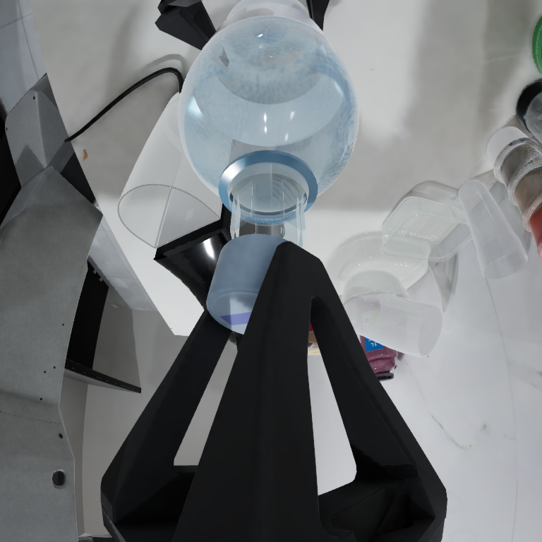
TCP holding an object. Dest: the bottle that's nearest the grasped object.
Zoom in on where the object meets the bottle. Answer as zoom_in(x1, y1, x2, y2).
zoom_in(190, 160, 330, 300)
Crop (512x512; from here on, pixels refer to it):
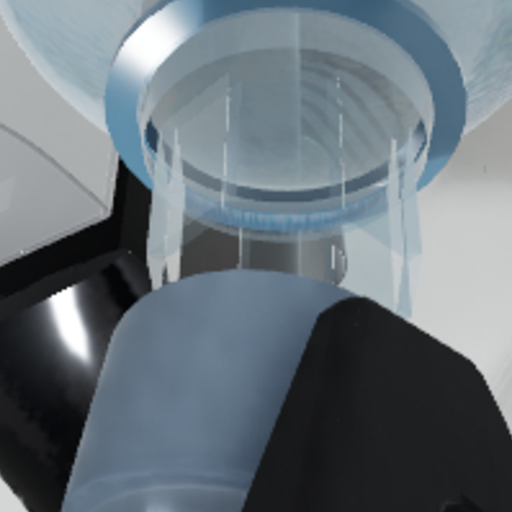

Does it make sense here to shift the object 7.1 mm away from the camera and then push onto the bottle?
No. That move goes the wrong way. Tilt the object's rear end 9° right and 8° away from the camera, pivoting on its leading end. Move the object 7.1 mm toward the camera. Then push it straight on.
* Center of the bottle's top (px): [284, 286]
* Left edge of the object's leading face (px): [109, 371]
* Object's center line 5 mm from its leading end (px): [265, 442]
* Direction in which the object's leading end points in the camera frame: [0.15, -0.79, 0.60]
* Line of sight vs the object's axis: 53°
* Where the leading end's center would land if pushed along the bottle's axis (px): [276, 335]
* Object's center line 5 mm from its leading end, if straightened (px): [275, 447]
